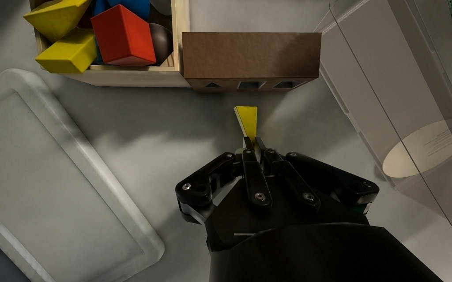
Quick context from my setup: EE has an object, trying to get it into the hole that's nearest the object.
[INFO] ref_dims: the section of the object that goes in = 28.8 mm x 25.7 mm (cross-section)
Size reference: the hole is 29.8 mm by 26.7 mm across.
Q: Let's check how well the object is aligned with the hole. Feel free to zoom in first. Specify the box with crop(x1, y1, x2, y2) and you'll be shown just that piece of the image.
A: crop(210, 80, 310, 180)
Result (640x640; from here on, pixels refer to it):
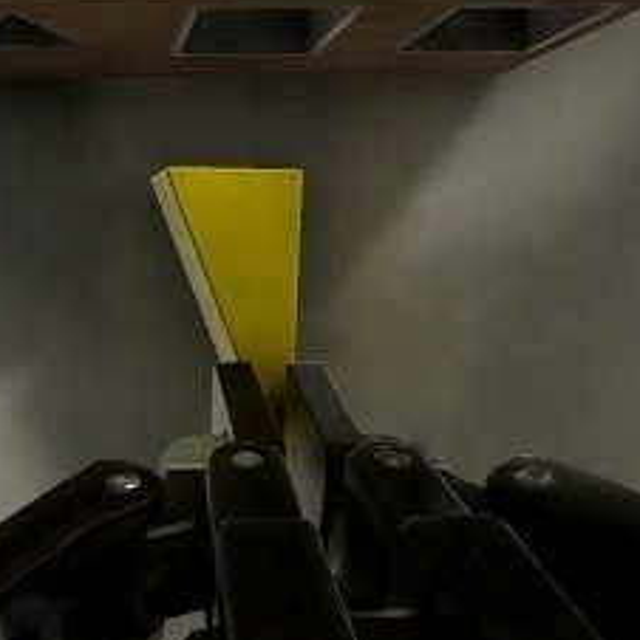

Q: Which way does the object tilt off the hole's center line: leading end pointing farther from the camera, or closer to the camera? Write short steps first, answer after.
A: If it were straight, the object would be seen about 84° from end-on
It's seen about 86° from end-on
Its tail end leans 86 - 84 = 2° farther from the camera, so its leading end points closer to the camera
So: Closer

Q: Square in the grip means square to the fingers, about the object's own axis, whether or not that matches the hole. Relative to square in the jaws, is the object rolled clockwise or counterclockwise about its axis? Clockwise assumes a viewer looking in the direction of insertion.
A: Clockwise

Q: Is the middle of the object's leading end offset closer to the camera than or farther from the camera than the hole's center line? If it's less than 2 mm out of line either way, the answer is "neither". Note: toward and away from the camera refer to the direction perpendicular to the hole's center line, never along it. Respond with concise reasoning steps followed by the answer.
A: Leading end at (221, 173), hole at (258, 33)
Gap along the axis ≈ 24.9 mm
Pushed straight in, it lands at (221, 43)
Its miss has a component of 7.3 px farther from the camera
Scale that way ≈ 1.39 px/mm
Offset = 7.3 / 1.39 = 5.3 mm
So: Farther

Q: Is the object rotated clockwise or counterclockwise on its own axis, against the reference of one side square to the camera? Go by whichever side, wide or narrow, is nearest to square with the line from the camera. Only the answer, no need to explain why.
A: Clockwise

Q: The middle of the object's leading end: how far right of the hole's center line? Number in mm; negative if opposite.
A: -7.0

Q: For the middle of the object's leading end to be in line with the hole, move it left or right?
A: Right

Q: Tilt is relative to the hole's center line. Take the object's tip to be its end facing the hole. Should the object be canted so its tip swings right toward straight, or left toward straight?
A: Left

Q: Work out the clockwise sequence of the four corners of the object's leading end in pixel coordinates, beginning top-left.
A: (150, 177), (166, 167), (303, 169), (267, 178)

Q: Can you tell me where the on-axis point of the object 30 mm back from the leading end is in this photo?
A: (216, 323)

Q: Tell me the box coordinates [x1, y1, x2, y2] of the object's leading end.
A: [150, 167, 303, 178]

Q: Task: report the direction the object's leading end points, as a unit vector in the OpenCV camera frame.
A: [0.01, -0.98, -0.18]

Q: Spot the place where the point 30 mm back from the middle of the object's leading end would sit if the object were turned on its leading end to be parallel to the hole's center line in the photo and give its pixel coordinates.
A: (221, 324)

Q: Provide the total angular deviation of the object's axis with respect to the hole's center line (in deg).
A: 3°
